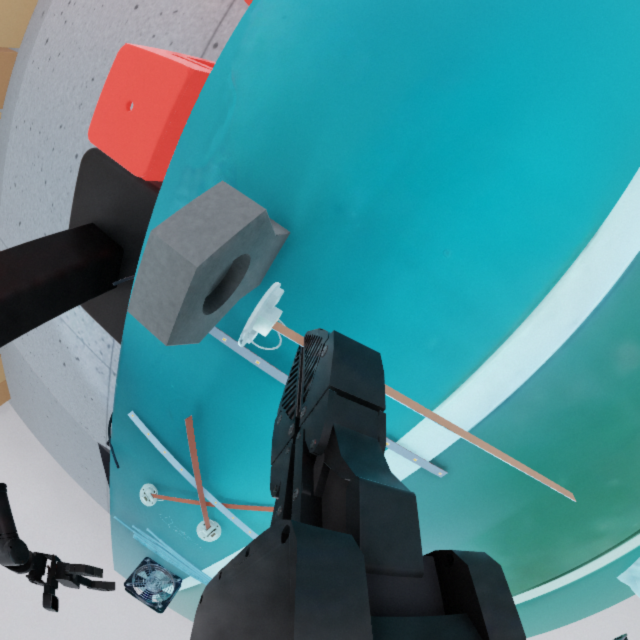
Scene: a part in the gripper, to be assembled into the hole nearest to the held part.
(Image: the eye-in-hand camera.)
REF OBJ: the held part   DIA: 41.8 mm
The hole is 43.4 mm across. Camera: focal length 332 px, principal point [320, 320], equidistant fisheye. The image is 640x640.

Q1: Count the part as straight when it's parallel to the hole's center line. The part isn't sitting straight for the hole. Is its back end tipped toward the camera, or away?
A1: Away
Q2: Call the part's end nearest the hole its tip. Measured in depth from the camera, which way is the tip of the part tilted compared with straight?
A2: Toward the camera
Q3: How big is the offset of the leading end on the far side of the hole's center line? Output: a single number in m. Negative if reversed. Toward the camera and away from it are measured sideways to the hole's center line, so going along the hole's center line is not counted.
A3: -0.0017
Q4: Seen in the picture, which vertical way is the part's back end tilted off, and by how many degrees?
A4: Up, 5°
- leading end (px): [257, 313]
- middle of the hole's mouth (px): [227, 284]
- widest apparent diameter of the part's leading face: 74 px
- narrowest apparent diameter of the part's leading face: 9 px
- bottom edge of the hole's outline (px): [205, 314]
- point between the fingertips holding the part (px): [323, 348]
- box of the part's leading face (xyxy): [237, 281, 277, 344]
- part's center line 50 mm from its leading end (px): [333, 359]
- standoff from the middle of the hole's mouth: 0.0251 m
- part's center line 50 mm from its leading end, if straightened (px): [329, 366]
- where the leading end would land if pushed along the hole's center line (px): [224, 287]
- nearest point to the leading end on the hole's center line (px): [260, 310]
